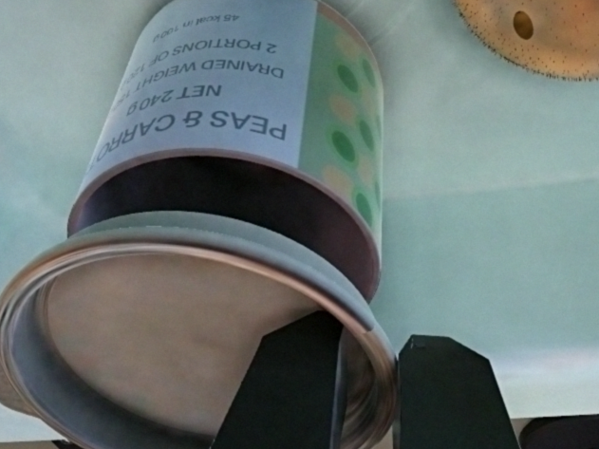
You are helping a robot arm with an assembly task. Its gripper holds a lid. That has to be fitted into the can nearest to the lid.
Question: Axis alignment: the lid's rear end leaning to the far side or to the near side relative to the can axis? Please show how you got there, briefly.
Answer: If it were straight, the lid would be seen about 57° from end-on
It's seen about 53° from end-on
Its rear end leans 57 - 53 = 4° to the near side, so its leading end points to the far side
=> near side
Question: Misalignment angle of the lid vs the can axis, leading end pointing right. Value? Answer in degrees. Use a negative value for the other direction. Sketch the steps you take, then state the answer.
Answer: Leading end at (207, 340)
10 mm back along its center line: (194, 389)
If it were straight, that would be at (197, 392)
The difference has a component of 3.2 px left
At about 6.34 px/mm, that's 3.2 / 6.34 = 0.5 mm
Its rear end leans asin(0.5 / 10) = 3° that way, so its leading end points right
=> +3
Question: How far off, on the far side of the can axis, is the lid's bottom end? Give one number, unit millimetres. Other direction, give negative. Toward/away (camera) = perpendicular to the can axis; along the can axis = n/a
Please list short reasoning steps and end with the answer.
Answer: Leading end at (207, 340), can at (224, 266)
Gap along the axis ≈ 25.4 mm
Pushed straight in, it lands at (229, 228)
Its miss has a component of 37.5 px to the near side
Scale that way ≈ 3.26 px/mm
Offset = 37.5 / 3.26 = 11.5 mm
=> -11.5
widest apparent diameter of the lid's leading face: 354 px
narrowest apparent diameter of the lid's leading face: 217 px
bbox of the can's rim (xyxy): [75, 157, 371, 347]
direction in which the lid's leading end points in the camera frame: [0.09, -0.67, 0.73]
